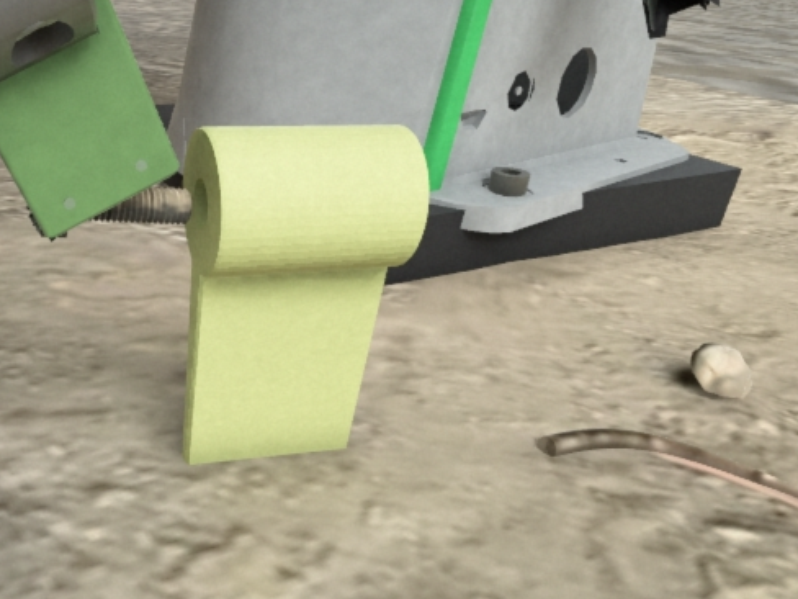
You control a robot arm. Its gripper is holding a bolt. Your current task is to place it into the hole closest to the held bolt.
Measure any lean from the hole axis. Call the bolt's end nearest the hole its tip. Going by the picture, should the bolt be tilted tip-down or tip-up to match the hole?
tip-up

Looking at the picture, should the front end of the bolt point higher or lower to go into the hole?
higher

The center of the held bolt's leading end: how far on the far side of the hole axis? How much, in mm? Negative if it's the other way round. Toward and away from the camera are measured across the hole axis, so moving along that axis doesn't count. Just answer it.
+0.2

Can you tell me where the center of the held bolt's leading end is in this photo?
[187, 206]

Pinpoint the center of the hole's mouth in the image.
[200, 204]

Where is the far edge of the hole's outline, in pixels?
[194, 204]

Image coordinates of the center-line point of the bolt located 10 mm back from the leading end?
[129, 204]

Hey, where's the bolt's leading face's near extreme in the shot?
[192, 206]

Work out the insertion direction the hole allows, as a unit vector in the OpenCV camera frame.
[0.95, -0.11, 0.28]

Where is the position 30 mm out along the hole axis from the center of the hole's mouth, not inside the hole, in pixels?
[18, 210]

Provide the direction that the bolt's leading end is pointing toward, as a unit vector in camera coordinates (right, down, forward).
[0.94, -0.05, 0.33]

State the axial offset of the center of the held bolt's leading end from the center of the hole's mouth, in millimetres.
2.2

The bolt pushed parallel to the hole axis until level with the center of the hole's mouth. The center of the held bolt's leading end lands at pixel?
[200, 206]

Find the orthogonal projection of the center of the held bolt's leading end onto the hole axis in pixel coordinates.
[187, 204]

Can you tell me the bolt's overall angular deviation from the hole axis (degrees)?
5
